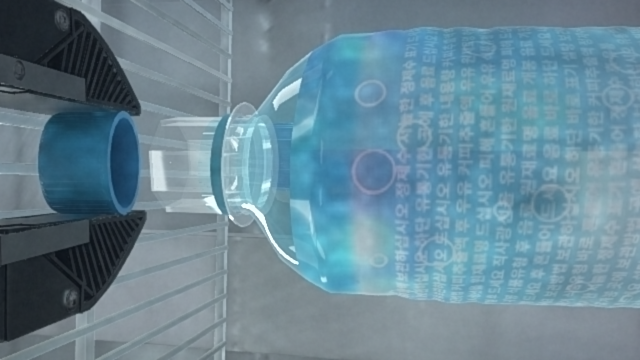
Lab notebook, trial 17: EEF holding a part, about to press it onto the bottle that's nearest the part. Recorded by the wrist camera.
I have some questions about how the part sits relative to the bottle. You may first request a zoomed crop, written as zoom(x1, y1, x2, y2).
zoom(70, 20, 360, 310)
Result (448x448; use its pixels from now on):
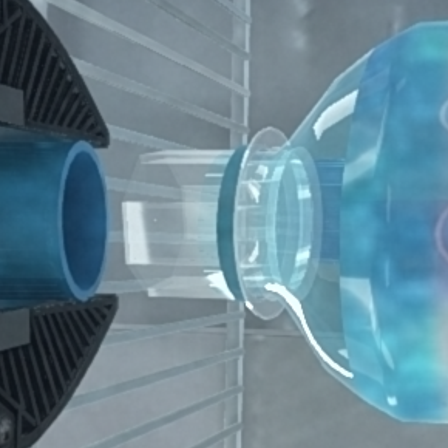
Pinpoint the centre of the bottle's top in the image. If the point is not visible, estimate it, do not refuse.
(157, 222)
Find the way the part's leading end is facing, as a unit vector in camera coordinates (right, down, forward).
[1.00, -0.01, 0.03]
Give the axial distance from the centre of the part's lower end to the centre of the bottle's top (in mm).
23
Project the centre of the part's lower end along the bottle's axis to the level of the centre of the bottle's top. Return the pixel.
(194, 222)
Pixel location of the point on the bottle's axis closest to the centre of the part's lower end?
(39, 220)
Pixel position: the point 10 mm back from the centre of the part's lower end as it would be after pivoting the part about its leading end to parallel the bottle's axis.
(40, 220)
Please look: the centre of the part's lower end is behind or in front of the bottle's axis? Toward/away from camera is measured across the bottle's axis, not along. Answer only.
behind
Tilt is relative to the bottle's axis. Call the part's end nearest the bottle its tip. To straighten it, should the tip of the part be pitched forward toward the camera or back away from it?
The tip should be pitched forward toward the camera.
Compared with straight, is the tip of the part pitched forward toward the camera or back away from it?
The tip is pitched back away from the camera.
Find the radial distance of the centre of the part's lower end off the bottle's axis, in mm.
16
